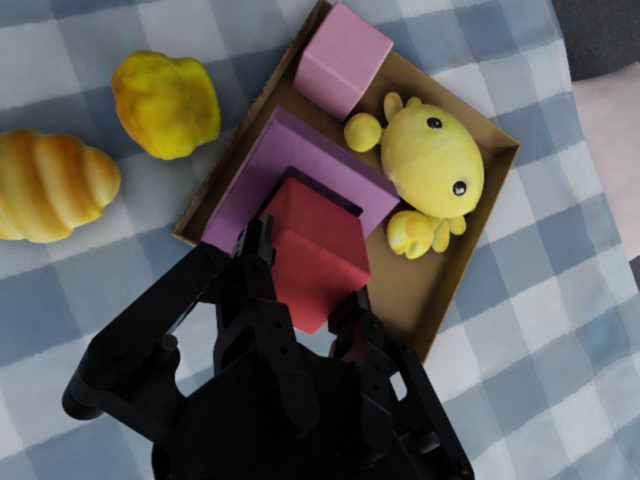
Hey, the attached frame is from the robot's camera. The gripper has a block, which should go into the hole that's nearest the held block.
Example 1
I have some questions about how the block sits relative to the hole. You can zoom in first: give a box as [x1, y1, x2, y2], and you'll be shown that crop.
[190, 120, 390, 320]
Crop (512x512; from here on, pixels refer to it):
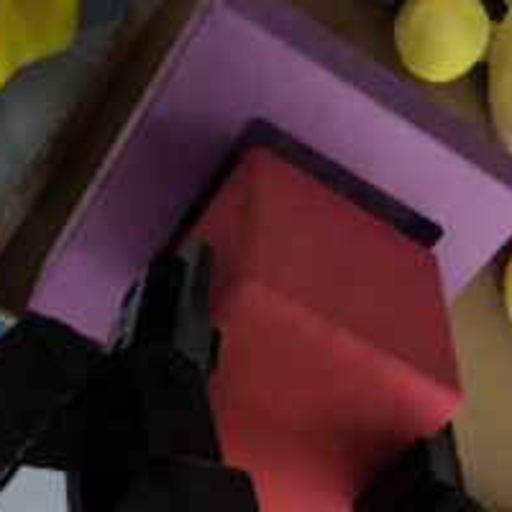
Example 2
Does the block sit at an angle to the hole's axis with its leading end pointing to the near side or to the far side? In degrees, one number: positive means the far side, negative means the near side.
0
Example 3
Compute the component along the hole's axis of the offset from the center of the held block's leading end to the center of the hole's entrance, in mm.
2.7
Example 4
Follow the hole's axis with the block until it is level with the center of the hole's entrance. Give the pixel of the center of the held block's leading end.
(287, 271)
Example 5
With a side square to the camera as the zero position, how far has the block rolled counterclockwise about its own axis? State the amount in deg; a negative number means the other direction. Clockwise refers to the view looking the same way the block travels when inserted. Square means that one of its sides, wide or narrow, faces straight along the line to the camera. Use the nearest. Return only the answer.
-33
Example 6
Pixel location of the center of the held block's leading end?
(287, 277)
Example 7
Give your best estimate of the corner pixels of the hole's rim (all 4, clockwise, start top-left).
(253, 112), (447, 230), (319, 376), (137, 284)
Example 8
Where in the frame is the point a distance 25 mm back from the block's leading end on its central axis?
(285, 346)
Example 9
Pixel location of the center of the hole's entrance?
(289, 257)
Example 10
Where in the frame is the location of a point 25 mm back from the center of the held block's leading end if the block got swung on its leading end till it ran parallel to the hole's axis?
(283, 346)
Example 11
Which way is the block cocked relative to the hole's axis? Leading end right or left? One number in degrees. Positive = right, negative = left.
-1
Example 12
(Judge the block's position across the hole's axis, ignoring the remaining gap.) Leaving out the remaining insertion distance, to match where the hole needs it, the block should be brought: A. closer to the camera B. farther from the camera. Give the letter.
A
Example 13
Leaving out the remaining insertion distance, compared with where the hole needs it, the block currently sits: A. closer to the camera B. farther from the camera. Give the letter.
B
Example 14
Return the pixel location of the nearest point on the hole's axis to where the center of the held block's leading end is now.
(289, 264)
